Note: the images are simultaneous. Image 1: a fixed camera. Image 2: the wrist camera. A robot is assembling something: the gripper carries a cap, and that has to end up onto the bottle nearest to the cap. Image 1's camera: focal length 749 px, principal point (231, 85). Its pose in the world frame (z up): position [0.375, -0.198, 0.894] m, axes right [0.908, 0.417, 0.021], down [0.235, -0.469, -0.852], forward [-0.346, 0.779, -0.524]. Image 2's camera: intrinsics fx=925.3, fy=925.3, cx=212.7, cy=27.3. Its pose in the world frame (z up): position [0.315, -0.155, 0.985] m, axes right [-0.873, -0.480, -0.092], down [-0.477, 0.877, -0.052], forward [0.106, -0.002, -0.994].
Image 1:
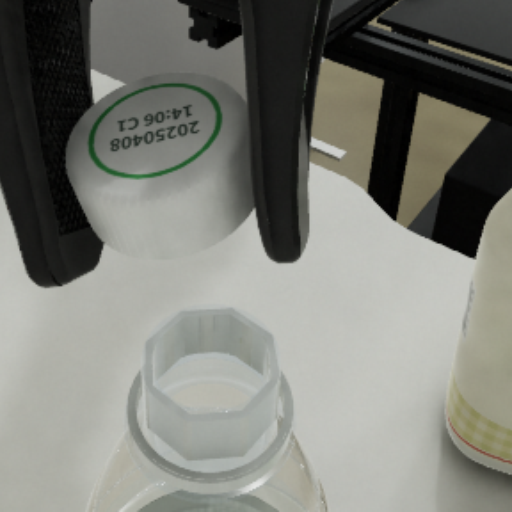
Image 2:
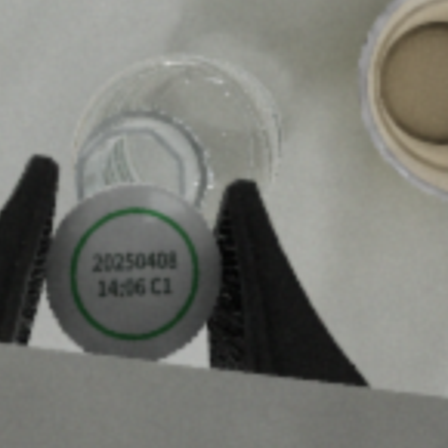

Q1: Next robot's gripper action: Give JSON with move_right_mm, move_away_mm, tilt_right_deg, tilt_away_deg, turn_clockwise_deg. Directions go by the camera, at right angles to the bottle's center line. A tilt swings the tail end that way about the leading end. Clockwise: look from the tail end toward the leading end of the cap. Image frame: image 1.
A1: {"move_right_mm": 5.9, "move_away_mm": -11.9, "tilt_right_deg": 13, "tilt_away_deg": 7, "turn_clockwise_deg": 0}
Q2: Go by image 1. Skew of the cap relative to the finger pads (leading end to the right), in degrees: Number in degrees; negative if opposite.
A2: 0
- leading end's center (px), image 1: (176, 187)
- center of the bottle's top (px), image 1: (211, 357)
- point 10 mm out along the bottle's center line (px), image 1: (211, 319)
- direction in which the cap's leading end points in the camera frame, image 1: [0.20, 0.76, 0.62]
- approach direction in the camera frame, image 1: [-0.02, 0.85, 0.52]
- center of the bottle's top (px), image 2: (130, 183)
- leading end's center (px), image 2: (131, 266)
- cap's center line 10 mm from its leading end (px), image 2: (133, 271)
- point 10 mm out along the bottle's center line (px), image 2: (121, 188)
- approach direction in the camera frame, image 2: [0.09, 0.05, 0.99]
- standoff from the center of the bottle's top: 29.5 mm
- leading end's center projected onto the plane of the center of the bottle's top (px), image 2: (155, 238)
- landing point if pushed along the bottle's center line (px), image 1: (178, 306)
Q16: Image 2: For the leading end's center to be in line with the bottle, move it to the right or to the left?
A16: left
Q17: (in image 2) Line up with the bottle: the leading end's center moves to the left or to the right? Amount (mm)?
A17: left, 5.7 mm
